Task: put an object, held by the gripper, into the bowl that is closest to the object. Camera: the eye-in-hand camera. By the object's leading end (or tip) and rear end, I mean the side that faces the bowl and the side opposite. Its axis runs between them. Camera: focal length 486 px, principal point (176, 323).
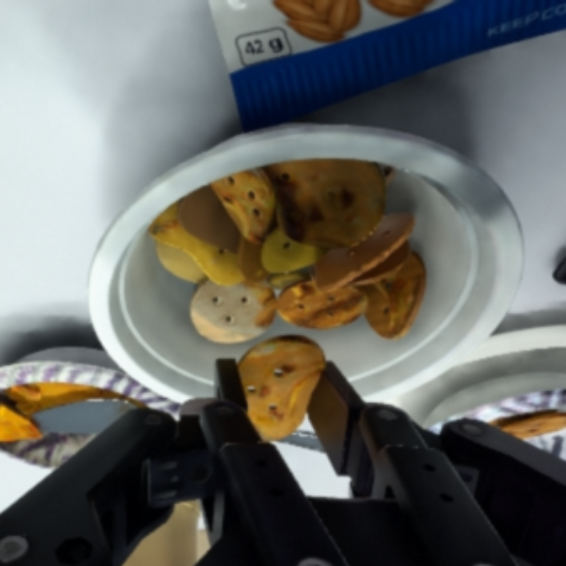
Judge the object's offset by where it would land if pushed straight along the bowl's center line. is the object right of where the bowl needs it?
no

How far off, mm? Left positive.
10.1 mm

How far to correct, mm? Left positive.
-10.1 mm

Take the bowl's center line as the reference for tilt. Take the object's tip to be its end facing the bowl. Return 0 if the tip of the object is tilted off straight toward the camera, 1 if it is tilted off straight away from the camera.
1

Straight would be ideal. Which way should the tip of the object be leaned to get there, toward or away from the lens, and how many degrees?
Toward the lens, 7.9°

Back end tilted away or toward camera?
toward

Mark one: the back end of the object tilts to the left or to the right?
left

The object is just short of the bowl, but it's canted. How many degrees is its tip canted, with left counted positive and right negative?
-3.1°
